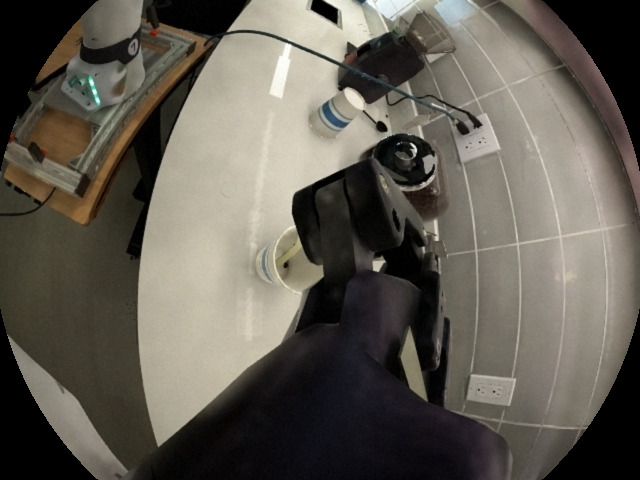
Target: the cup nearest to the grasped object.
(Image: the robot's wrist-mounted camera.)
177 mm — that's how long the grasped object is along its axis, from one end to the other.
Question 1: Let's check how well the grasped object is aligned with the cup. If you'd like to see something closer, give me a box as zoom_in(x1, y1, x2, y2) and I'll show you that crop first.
zoom_in(200, 170, 350, 320)
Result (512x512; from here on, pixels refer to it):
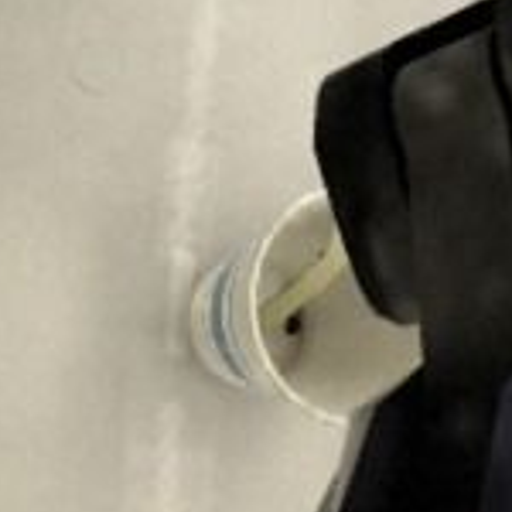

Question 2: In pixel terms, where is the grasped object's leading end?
(361, 301)

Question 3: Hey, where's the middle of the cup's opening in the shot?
(362, 304)

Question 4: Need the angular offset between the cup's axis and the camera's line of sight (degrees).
31.3°

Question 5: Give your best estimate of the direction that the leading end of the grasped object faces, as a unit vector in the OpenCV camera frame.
[-0.56, 0.10, 0.82]

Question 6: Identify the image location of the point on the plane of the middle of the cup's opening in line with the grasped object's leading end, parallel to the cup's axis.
(359, 302)

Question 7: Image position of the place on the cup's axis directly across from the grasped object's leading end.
(363, 304)

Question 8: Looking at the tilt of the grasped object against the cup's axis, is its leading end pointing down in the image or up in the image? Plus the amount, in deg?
Hard to tell from this view: probably between 29.0° up and 14.0° down. I'd look again from closer, or from another side.

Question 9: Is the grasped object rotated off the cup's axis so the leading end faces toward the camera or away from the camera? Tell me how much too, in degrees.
Unclear from this view: probably between 16.0° toward and 27.0° away. I'd look again from closer, or from another side.
